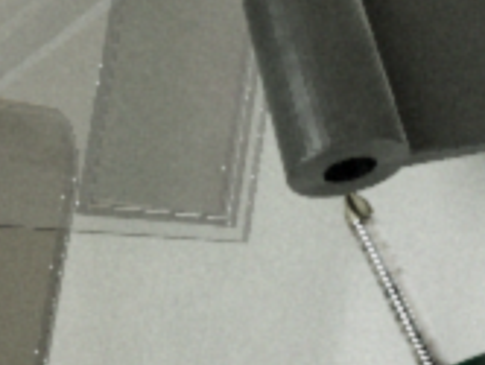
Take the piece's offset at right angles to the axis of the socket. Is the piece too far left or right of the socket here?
left
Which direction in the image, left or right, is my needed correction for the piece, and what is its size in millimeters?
Right, 1.6 mm
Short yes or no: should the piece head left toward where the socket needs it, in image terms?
No
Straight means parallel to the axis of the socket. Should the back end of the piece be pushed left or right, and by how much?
Left, 9°
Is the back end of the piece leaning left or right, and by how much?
Right, 9°
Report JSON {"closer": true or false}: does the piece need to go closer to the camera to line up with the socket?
{"closer": true}
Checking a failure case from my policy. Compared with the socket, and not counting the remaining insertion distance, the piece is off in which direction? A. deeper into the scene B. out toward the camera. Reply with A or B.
A
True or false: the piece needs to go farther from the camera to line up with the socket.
False
